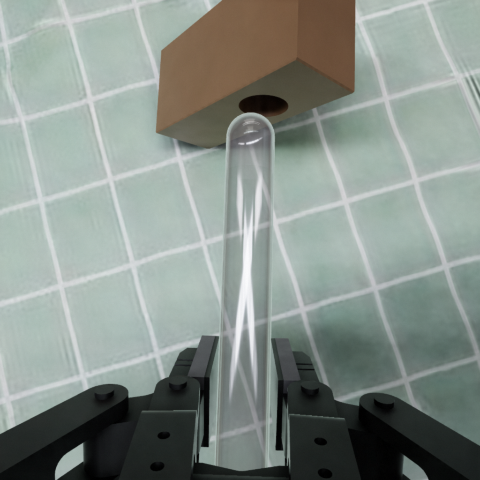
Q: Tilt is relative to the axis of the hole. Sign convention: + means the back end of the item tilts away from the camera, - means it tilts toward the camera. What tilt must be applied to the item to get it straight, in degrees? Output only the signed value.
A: +1.5

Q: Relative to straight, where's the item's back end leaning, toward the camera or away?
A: It's leaning toward the camera.

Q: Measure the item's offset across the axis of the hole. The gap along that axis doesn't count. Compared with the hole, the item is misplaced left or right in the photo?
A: Left

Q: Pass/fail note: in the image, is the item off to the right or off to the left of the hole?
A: Off to the left
